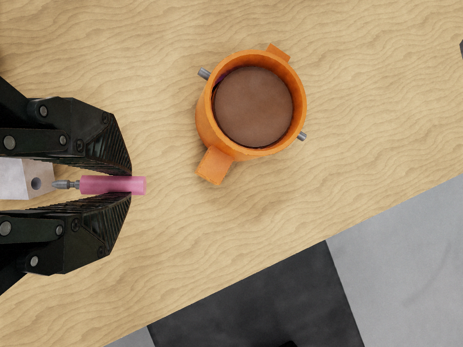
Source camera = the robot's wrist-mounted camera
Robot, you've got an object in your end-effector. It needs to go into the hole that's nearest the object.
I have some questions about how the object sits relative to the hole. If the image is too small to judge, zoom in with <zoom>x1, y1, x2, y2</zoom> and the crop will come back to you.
<zoom>20, 140, 130, 250</zoom>
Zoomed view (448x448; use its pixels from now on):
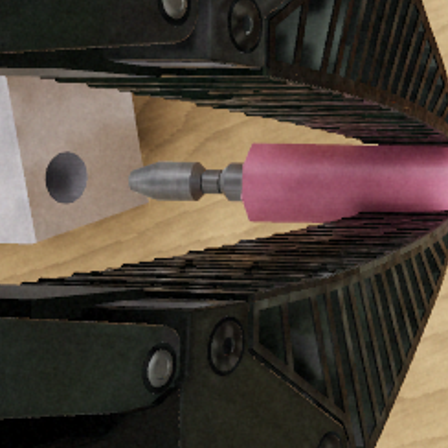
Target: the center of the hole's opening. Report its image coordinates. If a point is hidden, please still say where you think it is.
[66, 177]
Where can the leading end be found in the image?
[131, 180]
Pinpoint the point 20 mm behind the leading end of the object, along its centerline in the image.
[269, 182]
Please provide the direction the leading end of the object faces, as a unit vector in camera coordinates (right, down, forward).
[-0.99, -0.02, -0.12]
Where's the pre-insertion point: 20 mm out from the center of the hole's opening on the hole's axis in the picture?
[177, 178]
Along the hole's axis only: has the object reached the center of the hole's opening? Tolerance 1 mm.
no
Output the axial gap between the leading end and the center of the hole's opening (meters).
0.0152
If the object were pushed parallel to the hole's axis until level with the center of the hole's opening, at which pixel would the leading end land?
[46, 179]
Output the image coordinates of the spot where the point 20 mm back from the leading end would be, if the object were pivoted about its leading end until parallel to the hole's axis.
[247, 181]
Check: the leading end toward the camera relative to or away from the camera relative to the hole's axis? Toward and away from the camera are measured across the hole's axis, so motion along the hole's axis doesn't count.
toward
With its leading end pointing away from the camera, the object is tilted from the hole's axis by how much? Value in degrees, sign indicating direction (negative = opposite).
-18
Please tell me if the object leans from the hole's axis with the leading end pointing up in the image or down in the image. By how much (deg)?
0°
